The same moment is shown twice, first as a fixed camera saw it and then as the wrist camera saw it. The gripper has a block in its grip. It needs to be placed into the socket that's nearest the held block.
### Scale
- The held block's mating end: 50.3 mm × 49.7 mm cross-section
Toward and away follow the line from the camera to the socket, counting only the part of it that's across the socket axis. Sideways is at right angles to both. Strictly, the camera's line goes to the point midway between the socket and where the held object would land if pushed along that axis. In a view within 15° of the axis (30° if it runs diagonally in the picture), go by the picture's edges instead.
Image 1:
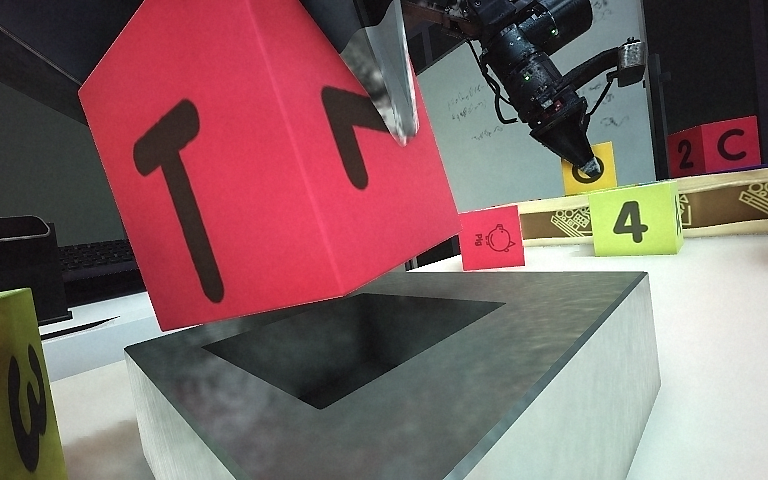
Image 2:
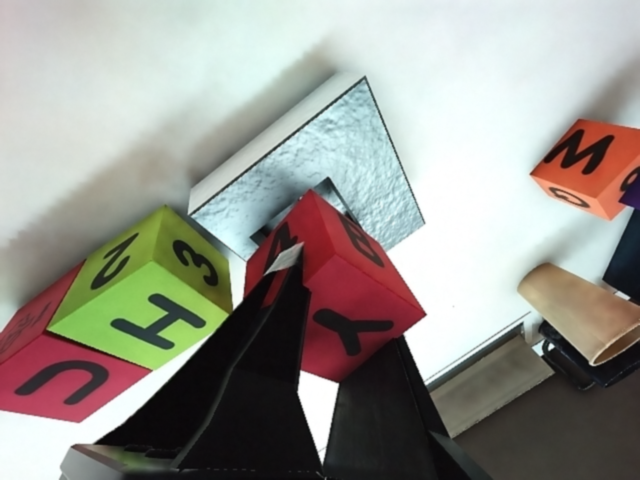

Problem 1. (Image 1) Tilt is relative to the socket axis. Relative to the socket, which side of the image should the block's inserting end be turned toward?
Left
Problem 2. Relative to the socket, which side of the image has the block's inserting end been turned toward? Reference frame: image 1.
Right
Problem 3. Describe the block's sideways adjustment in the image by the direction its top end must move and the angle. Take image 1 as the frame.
Right, 9°
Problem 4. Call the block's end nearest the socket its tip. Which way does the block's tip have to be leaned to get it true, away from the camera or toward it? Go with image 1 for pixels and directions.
Away
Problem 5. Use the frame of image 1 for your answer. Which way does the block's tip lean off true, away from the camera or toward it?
Toward
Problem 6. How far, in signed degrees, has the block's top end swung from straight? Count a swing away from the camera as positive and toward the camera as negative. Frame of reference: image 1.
+2°
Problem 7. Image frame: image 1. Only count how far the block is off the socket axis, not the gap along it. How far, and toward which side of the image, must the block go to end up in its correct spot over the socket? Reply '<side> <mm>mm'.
right 3.7mm
